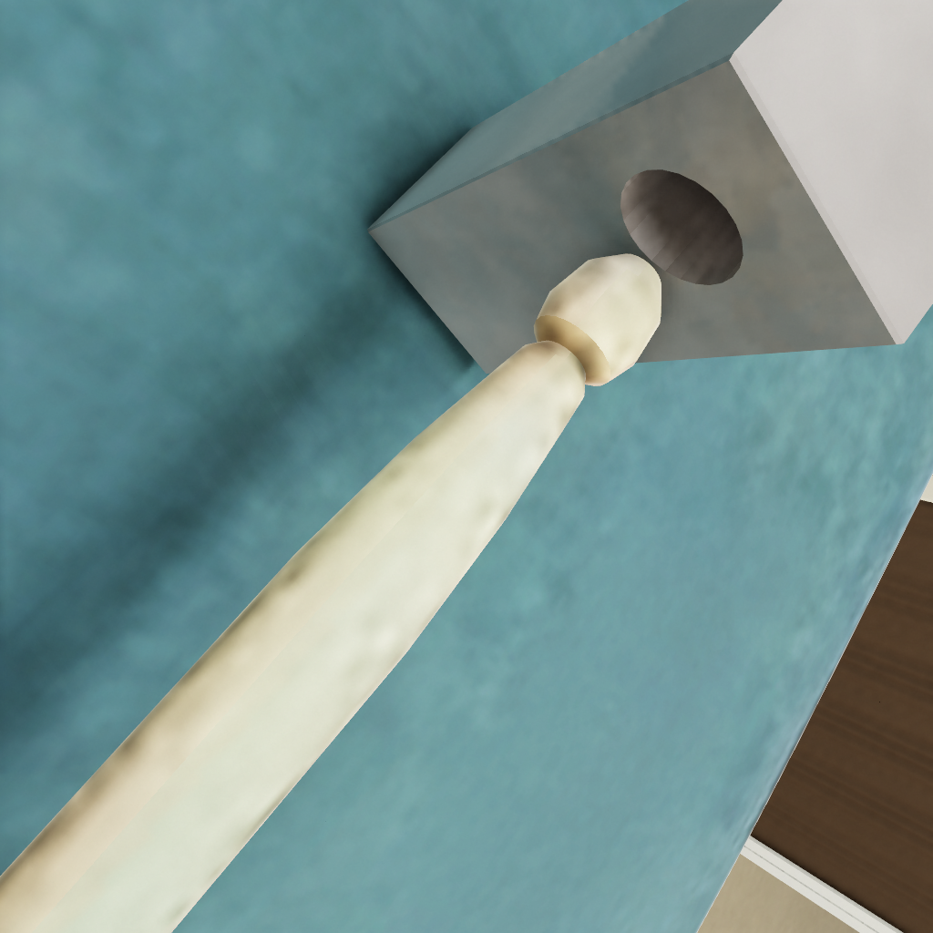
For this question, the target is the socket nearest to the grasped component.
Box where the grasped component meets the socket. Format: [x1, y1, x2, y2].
[420, 170, 890, 640]
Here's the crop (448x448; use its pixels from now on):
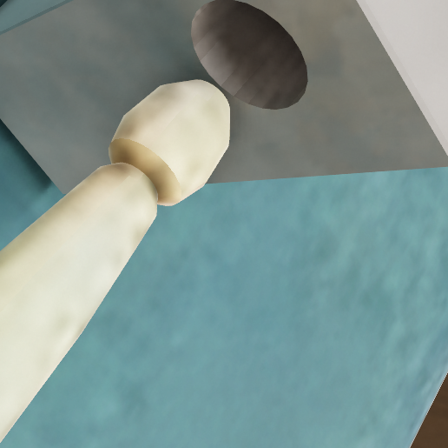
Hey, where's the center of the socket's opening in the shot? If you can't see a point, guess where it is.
(247,56)
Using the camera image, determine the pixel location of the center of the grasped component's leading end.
(215,92)
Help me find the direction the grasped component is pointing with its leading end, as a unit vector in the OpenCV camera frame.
[0.63, -0.72, 0.30]
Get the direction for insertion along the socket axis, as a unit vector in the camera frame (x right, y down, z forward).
[0.63, -0.72, 0.29]
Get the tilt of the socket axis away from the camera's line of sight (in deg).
54
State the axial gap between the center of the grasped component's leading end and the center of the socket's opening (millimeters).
1
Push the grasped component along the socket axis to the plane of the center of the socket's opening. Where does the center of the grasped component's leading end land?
(219,86)
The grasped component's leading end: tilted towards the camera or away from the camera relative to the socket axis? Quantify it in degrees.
1° away
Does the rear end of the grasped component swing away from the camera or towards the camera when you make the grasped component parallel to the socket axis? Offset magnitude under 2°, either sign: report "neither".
neither
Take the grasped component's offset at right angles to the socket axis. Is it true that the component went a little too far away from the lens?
Yes
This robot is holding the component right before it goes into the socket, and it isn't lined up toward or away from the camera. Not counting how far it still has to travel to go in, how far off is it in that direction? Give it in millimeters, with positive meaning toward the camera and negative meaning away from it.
-9 mm
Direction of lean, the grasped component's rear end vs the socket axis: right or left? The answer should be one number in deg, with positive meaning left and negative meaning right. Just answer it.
0
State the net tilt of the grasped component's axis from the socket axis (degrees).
1
